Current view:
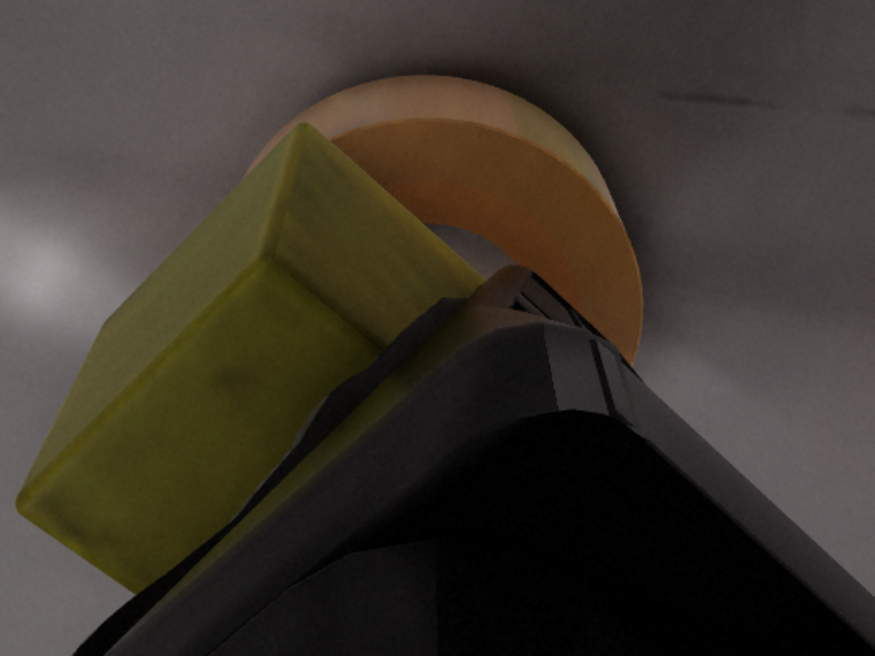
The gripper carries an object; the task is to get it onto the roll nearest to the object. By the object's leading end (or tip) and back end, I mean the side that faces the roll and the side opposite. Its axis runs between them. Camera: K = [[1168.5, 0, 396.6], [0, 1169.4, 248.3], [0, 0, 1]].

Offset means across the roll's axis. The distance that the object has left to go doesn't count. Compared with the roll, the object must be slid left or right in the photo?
Right
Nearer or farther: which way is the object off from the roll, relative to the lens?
Nearer
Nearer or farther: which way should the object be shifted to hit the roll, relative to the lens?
Farther
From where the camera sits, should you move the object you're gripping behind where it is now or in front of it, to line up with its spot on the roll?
Behind
